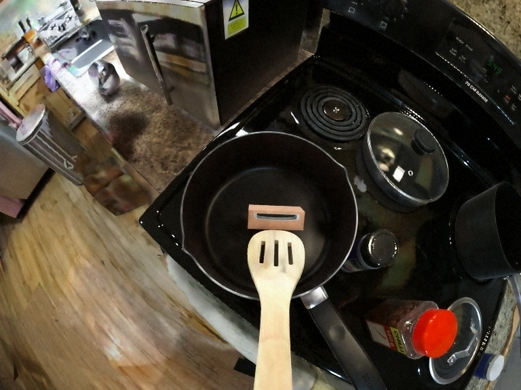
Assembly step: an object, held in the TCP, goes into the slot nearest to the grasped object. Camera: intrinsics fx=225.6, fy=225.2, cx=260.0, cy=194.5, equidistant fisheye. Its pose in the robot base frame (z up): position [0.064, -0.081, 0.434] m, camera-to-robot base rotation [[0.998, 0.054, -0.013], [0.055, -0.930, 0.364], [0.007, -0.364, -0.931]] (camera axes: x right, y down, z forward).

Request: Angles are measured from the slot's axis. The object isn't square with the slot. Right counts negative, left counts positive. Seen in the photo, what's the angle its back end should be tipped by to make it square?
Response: -8.7°

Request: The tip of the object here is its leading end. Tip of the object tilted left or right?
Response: Right

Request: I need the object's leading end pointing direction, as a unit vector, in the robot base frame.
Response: [0.03, 0.67, -0.74]

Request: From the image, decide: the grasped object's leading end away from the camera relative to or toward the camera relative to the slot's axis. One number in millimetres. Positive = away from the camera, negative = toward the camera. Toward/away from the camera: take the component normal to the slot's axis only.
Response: +16.7

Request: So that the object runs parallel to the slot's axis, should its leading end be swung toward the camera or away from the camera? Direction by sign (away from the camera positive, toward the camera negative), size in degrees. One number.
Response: +9.5

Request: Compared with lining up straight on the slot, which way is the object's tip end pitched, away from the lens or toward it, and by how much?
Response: Toward the lens, 9.5°

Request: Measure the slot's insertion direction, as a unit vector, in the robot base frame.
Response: [-0.05, 0.50, -0.86]

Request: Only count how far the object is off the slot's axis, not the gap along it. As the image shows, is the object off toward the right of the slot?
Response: No

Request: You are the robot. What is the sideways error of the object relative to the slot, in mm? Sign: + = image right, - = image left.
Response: -5.7 mm
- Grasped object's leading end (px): [276, 231]
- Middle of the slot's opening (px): [276, 217]
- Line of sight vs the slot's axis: 15.6 degrees
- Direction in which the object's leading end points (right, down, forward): [0.07, -0.35, 0.93]
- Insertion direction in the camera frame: [-0.03, -0.15, 0.99]
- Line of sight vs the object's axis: 29.9 degrees

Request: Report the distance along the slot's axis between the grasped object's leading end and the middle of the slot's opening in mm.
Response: Hard to tell at this size: about 0 to 12 mm. A closer look would settle it.
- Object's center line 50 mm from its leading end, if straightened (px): [281, 247]
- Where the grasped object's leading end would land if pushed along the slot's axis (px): [276, 231]
